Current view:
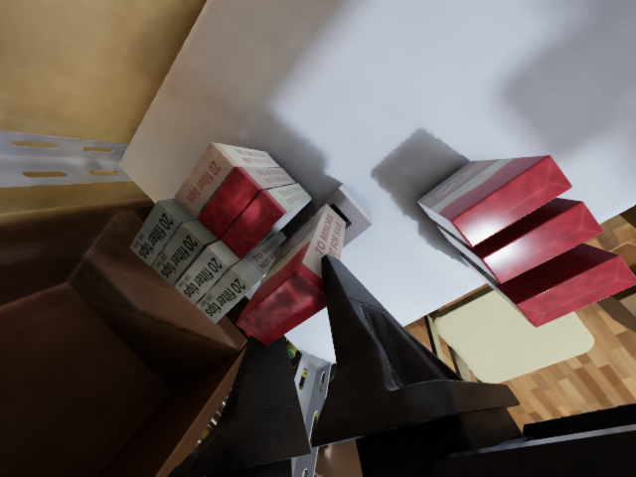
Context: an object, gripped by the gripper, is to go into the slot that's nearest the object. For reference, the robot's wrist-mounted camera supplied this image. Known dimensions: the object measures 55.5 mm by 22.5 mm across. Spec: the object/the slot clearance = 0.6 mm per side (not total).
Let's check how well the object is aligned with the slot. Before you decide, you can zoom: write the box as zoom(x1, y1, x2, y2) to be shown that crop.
zoom(250, 130, 460, 340)
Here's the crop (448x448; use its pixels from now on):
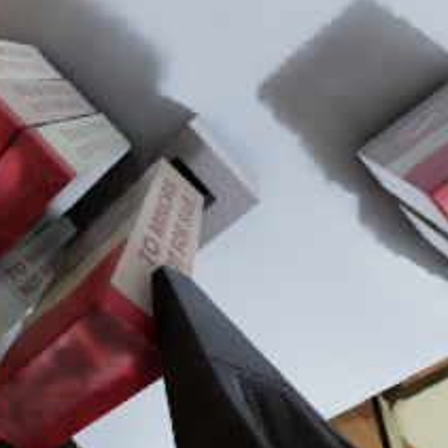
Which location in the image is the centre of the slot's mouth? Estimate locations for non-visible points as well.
[146, 222]
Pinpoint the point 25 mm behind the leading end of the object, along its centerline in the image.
[121, 254]
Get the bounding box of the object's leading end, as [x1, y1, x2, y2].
[72, 155, 205, 277]
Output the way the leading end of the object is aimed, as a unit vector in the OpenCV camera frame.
[0.17, -0.47, 0.86]
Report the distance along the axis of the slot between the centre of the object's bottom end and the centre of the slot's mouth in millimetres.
Hard to tell at this size: roughly 0 to 16 mm. A closer look would help.
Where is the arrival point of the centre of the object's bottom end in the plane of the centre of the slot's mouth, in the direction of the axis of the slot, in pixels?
[138, 217]
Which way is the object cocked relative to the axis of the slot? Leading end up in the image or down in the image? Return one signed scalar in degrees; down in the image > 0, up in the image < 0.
-10
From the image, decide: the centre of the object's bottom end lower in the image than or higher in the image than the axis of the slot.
higher
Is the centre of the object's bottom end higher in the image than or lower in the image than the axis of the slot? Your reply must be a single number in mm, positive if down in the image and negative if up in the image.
-2.3
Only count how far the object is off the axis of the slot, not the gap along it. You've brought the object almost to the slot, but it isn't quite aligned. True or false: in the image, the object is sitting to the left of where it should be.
True
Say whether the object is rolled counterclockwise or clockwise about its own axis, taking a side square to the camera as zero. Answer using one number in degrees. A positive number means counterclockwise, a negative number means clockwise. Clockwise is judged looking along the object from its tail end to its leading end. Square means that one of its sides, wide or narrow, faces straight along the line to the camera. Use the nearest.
-22
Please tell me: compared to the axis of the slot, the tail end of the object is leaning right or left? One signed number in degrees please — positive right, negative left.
1
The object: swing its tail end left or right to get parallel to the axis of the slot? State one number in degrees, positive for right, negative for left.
-1
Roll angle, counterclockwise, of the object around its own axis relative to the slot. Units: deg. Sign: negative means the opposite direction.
1
